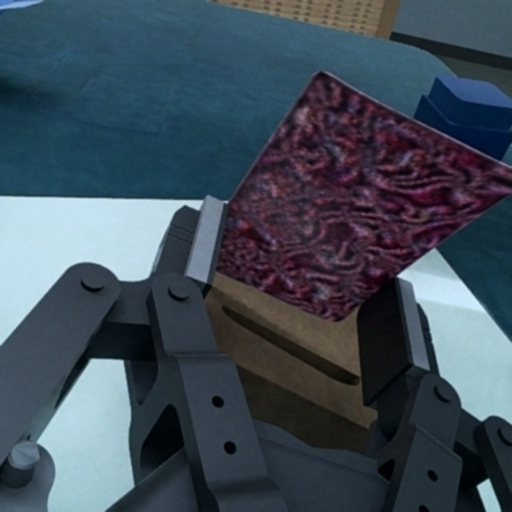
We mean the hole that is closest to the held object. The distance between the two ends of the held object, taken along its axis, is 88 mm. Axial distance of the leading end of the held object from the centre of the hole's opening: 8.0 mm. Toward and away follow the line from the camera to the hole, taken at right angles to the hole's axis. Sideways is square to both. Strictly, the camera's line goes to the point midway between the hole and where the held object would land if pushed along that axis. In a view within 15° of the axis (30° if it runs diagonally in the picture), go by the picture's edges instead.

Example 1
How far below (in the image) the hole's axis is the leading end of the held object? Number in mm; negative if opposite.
-21

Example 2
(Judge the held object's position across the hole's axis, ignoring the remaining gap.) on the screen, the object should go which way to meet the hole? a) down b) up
a

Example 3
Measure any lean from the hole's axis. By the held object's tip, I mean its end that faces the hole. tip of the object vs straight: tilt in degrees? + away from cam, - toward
+13°

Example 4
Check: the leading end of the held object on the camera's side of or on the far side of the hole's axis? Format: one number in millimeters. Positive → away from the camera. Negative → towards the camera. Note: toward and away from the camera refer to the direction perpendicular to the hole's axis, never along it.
-2

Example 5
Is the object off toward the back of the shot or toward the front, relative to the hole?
Toward the front
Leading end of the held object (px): [268, 293]
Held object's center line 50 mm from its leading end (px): [343, 218]
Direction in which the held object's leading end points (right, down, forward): [-0.39, 0.46, 0.80]
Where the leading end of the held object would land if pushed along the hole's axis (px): [255, 304]
